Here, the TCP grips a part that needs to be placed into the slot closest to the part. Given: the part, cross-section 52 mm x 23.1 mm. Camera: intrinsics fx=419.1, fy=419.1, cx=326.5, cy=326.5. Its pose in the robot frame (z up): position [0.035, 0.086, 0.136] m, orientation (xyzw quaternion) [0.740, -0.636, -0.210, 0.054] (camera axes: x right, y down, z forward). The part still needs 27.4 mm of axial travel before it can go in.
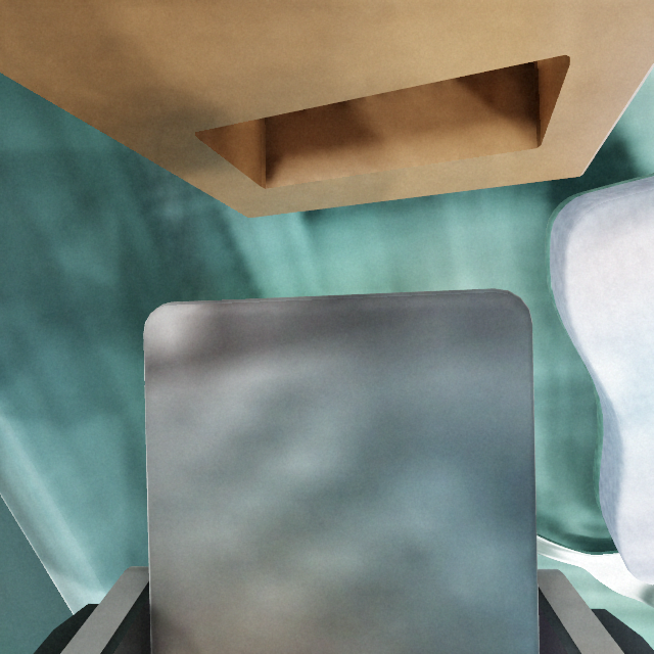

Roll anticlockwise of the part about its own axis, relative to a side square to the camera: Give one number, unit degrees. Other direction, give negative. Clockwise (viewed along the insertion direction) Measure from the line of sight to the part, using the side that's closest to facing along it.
15

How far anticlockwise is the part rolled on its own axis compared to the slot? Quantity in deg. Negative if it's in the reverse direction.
-2

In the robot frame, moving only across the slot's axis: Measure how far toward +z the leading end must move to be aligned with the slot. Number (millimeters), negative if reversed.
-5.9
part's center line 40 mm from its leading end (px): (338, 561)

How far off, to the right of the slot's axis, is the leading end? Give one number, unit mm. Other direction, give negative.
-6.8

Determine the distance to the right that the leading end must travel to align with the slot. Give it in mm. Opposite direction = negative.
6.8

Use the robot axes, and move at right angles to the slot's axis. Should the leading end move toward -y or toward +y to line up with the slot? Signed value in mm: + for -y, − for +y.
6.0

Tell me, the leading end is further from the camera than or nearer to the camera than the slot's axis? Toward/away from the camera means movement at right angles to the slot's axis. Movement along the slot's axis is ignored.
nearer

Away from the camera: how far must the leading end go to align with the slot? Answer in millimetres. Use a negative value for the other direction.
5.2

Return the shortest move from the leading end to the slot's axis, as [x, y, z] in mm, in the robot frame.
[-1.2, -6.0, -5.9]
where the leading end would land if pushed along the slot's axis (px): (331, 126)

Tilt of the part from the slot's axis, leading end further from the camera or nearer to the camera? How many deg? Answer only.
nearer, 3°

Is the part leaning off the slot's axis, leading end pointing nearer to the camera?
yes

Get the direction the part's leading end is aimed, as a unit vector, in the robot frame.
[0.92, 0.20, -0.35]

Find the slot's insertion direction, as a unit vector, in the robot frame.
[0.90, 0.21, -0.39]
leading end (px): (334, 300)

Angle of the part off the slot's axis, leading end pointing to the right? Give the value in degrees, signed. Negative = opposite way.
0
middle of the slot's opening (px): (373, 140)
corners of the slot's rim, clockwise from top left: (191, 133), (574, 52), (540, 147), (263, 188)
